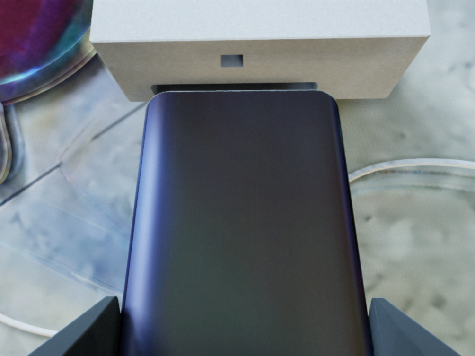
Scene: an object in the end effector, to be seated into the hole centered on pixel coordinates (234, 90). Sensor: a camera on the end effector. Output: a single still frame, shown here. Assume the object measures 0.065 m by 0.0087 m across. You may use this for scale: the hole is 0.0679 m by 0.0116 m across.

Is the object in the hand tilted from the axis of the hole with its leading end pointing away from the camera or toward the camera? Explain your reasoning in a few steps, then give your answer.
If it were straight, the object would be seen about 63° from end-on
It's seen about 51° from end-on
Its back end leans 63 - 51 = 12° toward the camera, so its leading end points away from the camera
So: away

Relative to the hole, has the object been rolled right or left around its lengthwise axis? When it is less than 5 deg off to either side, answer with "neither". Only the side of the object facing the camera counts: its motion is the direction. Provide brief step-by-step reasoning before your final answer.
Across its leading end, its midline runs from (158, 96) to (325, 94)
Matched to the hole, that would run from (159, 97) to (325, 93)
So it's rolled about 1° right
So: neither

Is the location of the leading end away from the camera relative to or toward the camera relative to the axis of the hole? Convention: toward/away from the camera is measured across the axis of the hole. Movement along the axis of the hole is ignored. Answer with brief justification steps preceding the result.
Leading end at (241, 95), hole at (234, 90)
Gap along the axis ≈ 14.2 mm
Pushed straight in, it lands at (241, 58)
Its miss has a component of 31.2 px toward the camera
Scale that way ≈ 1.32 px/mm
Offset = 31.2 / 1.32 = 23.6 mm
So: toward
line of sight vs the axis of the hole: 63 deg
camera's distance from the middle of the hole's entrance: 17.3 cm
